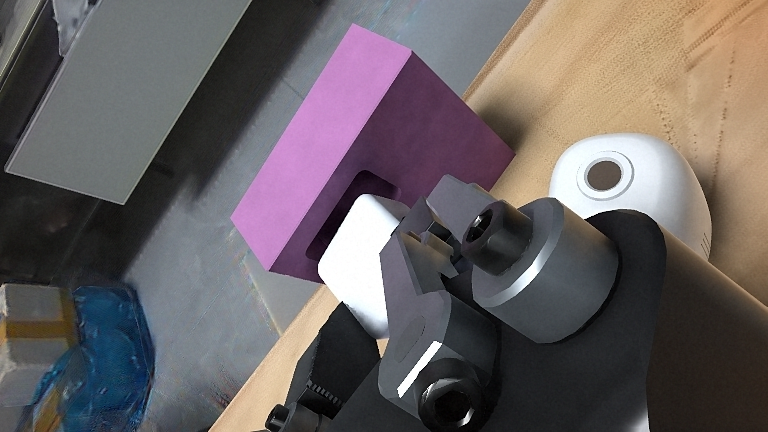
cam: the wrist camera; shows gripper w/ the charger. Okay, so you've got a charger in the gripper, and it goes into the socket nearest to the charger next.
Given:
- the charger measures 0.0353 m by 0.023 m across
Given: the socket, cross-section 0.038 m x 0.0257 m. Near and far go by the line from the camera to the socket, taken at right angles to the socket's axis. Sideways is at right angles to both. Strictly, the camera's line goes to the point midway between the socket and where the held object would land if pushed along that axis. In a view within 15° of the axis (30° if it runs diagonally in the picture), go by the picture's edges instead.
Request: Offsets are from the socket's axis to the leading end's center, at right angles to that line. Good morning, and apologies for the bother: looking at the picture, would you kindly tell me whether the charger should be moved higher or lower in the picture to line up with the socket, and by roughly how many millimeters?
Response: Higher, by 2.3 mm
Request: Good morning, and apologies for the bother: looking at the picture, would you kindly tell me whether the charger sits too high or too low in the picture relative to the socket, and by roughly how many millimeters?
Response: Too low, by 2.3 mm
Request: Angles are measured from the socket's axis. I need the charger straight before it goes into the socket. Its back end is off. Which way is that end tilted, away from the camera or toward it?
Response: Away from the camera.
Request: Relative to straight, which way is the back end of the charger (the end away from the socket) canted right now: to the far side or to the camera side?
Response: Far side
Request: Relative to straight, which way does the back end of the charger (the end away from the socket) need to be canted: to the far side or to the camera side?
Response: Camera side
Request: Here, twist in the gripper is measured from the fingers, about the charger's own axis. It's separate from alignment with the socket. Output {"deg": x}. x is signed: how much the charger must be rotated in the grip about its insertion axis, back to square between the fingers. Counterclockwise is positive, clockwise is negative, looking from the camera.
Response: {"deg": -7}
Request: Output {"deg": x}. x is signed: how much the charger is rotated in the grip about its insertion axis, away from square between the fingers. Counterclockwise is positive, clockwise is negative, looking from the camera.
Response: {"deg": 7}
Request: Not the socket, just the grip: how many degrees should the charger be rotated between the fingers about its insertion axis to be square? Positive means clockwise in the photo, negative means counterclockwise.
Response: 7°
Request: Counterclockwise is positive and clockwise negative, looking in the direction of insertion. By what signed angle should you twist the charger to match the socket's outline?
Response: -8°
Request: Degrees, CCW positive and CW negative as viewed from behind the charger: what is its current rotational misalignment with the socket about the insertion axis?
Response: 8°
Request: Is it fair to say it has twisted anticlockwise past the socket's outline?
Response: Yes
